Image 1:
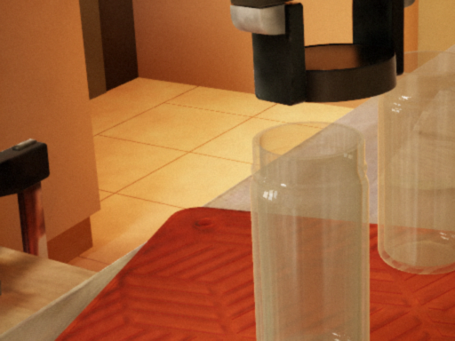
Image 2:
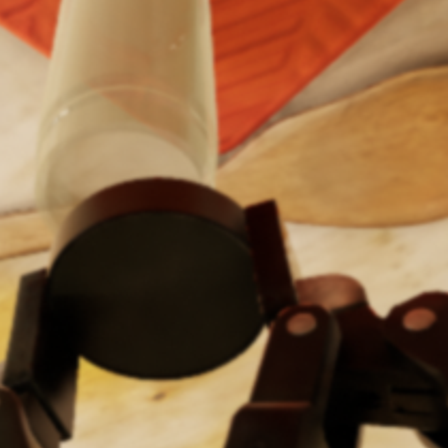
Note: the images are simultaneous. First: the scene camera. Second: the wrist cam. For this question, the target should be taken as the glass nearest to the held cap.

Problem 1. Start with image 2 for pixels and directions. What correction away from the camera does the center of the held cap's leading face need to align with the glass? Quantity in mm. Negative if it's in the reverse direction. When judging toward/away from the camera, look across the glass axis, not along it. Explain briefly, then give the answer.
Image 2: leading end at [157, 268], glass at [123, 197]
Image 1: leading end at [331, 86], glass at [308, 139]
Let g be the gap along the axis, d the offset away from image 2's camera, and s the offset to the right in image 2
s ≈ 8.7 mm
In image 2 it looks 15.9 mm out along the axis: 0.63 g + 0.78 d - 0.02 s = 15.9
In image 1 it looks 20.2 mm out along the axis: 0.94 g - 0.32 d + 0.13 s = 20.2
Solving: g = 21.4 mm, d = 3.3 mm
Answer: -3.3

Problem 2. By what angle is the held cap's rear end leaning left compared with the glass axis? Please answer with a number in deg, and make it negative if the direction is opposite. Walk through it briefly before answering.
Leading end at [157, 268]
10 mm back along its center line: [156, 296]
If it were straight, that would be at [156, 299]
The difference has a component of 0.2 px left
At about 4.48 px/mm, that's 0.2 / 4.48 = 0.0 mm
Its rear end leans asin(0.0 / 10) = 0° that way
Answer: 0

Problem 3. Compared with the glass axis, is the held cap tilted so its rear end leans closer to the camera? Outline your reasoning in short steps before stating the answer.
Leading end at [157, 268]
10 mm back along its center line: [156, 296]
If it were straight, that would be at [156, 299]
The difference has a component of 2.4 px closer to the camera
At about 3.13 px/mm, that's 2.4 / 3.13 = 0.8 mm
Its rear end leans asin(0.8 / 10) = 5° that way, so its leading end points farther from the camera
Answer: Yes

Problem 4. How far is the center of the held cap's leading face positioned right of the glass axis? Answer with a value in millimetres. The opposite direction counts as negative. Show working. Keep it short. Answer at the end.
Leading end at [157, 268], glass at [123, 197]
Gap along the axis ≈ 21.4 mm
Pushed straight on, it lands at [158, 209]
Its miss has a component of 35.1 px right
Scale that way ≈ 4.04 px/mm
Offset = 35.1 / 4.04 = 8.7 mm
Answer: 8.7
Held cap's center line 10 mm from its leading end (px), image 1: [329, 61]
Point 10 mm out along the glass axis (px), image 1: [307, 115]
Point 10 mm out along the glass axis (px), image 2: [122, 224]
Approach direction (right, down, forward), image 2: [0.09, -0.71, 0.70]
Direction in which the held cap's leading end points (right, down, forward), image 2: [0.09, -0.66, 0.75]
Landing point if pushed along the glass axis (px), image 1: [331, 138]
